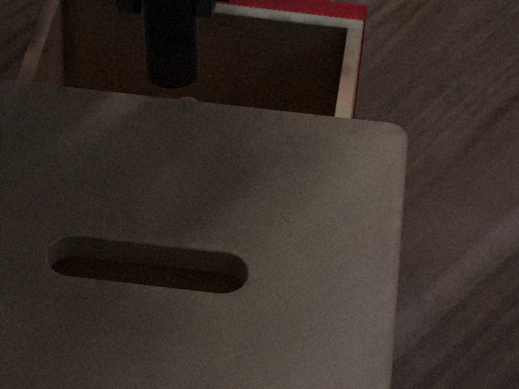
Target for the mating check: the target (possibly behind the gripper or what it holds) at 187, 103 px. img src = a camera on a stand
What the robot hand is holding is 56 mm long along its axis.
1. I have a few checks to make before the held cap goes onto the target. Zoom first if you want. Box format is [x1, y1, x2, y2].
[90, 0, 230, 140]
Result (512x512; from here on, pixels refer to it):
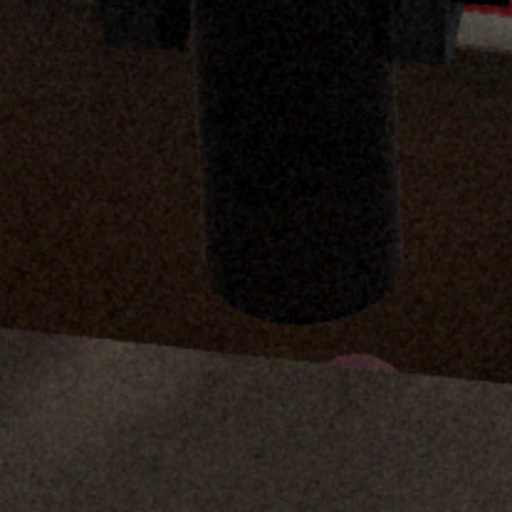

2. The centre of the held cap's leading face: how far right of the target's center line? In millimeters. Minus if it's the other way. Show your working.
Bottom at [303, 258], target at [357, 380]
Gap along the axis ≈ 15.2 mm
Pushed straight on, it lands at [299, 379]
Its miss has a component of 57.4 px left
Scale that way ≈ 10.53 px/mm
Offset = 57.4 / 10.53 = 5.5 mm
Final answer: -5.5

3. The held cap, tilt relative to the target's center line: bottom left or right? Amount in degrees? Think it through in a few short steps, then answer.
Bottom at [303, 258]
30 mm back along its center line: [290, 7]
If it were straight, that would be at [310, 8]
The difference has a component of 20.0 px left
At about 11.09 px/mm, that's 20.0 / 11.09 = 1.8 mm
Its back end leans asin(1.8 / 30) = 3° that way, so its bottom points right
Final answer: Right, 3°

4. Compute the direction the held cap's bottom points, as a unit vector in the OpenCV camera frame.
[0.00, 0.71, 0.71]

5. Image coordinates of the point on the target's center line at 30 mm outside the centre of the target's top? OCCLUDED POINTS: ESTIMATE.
[366, 138]
